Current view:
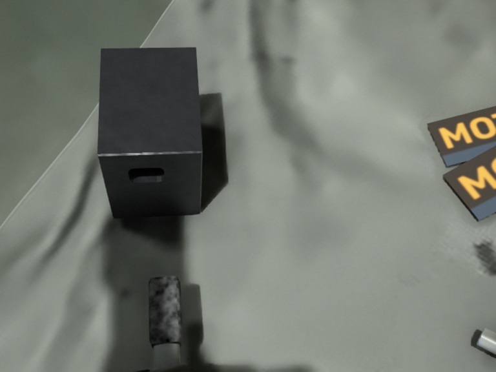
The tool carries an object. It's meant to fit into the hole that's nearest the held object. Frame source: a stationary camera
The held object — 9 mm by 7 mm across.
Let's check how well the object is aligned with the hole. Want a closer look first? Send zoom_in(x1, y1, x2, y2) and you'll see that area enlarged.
zoom_in(40, 110, 300, 370)
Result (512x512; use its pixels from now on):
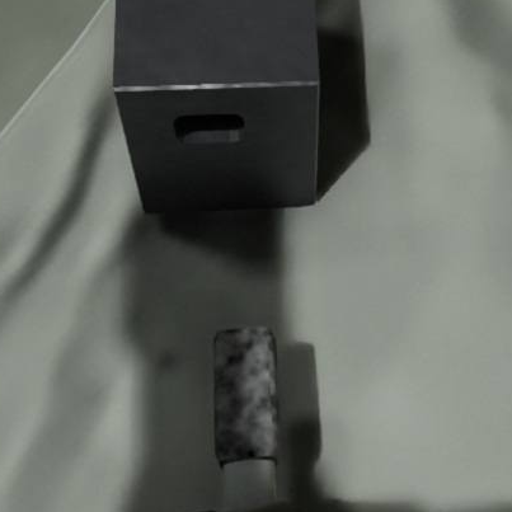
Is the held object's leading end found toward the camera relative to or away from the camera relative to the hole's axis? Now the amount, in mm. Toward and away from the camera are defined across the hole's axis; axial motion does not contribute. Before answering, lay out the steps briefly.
Leading end at (244, 332), hole at (209, 128)
Gap along the axis ≈ 30.8 mm
Pushed straight in, it lands at (240, 148)
Its miss has a component of 20.3 px away from the camera
Scale that way ≈ 3.17 px/mm
Offset = 20.3 / 3.17 = 6.4 mm
Final answer: away, 6.4 mm
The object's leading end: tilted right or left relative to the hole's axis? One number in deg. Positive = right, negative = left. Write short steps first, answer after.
Leading end at (244, 332)
20 mm back along its center line: (248, 467)
If it were straight, that would be at (248, 468)
The difference has a component of 0.8 px right
At about 7.28 px/mm, that's 0.8 / 7.28 = 0.1 mm
Its tail end leans asin(0.1 / 20) = 0° that way
Final answer: 0
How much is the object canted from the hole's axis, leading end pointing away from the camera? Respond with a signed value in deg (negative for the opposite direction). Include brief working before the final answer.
Leading end at (244, 332)
20 mm back along its center line: (248, 467)
If it were straight, that would be at (248, 468)
The difference has a component of 0.3 px toward the camera
At about 1.9 px/mm, that's 0.3 / 1.9 = 0.2 mm
Its tail end leans asin(0.2 / 20) = 1° that way, so its leading end points away from the camera
Final answer: 1
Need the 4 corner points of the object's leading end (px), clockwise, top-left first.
(212, 326), (272, 321), (275, 337), (217, 342)
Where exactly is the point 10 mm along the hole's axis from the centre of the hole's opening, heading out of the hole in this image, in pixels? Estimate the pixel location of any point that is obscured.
(210, 186)
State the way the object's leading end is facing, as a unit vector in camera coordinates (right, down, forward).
[-0.09, -0.87, 0.49]
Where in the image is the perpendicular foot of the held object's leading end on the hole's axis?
(211, 317)
